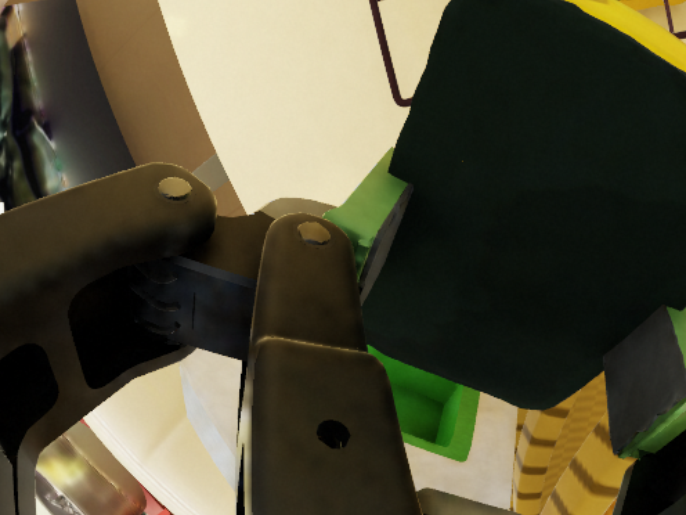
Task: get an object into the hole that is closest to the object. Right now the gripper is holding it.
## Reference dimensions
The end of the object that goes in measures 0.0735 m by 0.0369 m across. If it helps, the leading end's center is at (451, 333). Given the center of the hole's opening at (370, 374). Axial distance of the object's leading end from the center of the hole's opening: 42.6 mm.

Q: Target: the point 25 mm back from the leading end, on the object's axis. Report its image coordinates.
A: (482, 293)

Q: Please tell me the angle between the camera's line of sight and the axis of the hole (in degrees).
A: 37°

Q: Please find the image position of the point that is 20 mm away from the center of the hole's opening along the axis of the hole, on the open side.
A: (384, 345)

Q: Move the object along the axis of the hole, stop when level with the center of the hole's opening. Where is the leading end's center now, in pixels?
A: (411, 398)

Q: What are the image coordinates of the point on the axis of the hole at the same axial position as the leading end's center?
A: (403, 304)

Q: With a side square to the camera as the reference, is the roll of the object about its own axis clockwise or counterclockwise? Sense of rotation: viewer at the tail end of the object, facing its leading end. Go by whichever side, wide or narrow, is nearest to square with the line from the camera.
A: counterclockwise

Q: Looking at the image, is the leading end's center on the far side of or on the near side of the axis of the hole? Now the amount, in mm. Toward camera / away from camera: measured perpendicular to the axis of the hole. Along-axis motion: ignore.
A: near side, 1.3 mm

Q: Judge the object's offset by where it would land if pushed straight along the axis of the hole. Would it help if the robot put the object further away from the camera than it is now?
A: Yes

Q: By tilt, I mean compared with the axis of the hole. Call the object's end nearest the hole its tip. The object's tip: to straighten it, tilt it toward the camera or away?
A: Toward, by 12°.

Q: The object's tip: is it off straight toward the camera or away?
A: Away, by 12°.

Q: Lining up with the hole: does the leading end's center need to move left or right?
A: left

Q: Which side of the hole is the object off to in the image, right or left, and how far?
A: Right, 18.4 mm

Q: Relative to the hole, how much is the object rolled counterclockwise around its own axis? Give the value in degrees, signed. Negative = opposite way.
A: 1
